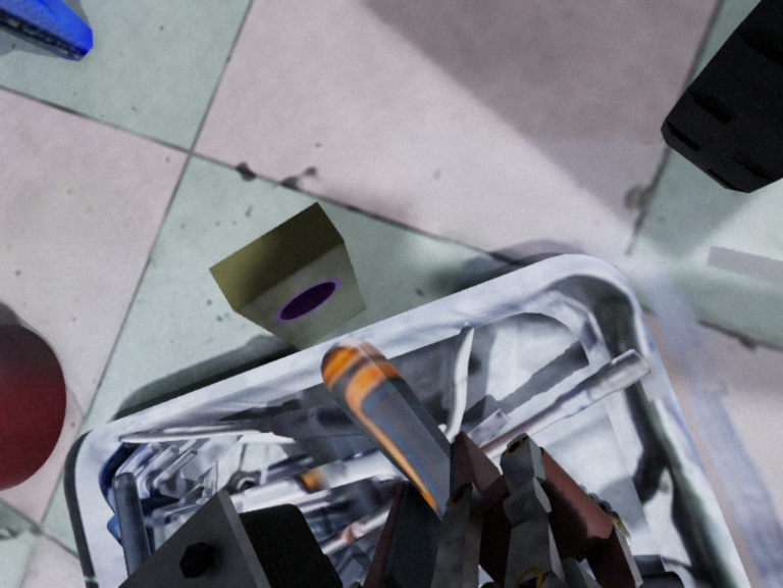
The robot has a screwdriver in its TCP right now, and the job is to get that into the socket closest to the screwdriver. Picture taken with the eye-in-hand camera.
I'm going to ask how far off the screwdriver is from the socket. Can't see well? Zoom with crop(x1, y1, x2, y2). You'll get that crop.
crop(240, 260, 550, 570)
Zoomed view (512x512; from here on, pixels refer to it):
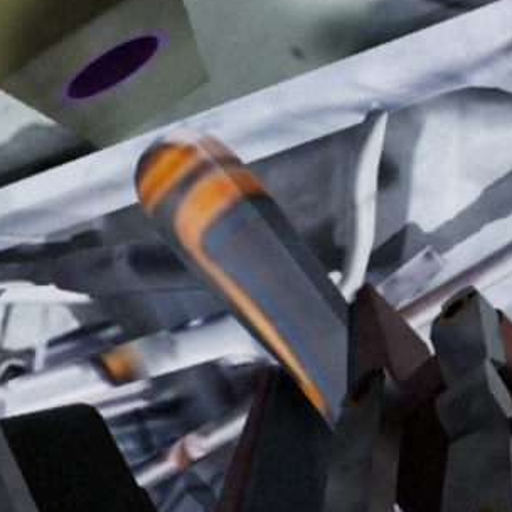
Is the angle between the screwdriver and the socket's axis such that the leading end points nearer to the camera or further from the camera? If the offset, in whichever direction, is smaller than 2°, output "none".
Further
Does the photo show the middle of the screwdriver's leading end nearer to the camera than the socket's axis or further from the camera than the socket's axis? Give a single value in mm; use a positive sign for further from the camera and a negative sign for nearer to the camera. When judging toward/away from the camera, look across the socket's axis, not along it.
-1.5
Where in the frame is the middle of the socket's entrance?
(114, 67)
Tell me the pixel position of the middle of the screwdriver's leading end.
(156, 143)
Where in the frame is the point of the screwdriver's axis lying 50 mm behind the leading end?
(282, 294)
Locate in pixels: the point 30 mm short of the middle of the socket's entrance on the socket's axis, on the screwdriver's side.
(172, 158)
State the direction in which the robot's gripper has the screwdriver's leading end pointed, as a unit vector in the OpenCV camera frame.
[-0.65, -0.71, 0.27]
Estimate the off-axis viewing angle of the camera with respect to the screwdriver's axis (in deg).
75°
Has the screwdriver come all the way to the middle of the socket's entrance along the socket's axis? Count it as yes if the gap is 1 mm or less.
No
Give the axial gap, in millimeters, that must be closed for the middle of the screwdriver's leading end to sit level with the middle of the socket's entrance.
24.4 mm
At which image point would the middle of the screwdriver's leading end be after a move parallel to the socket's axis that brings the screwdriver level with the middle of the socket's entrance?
(108, 69)
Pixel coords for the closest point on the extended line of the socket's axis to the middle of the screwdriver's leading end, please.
(161, 141)
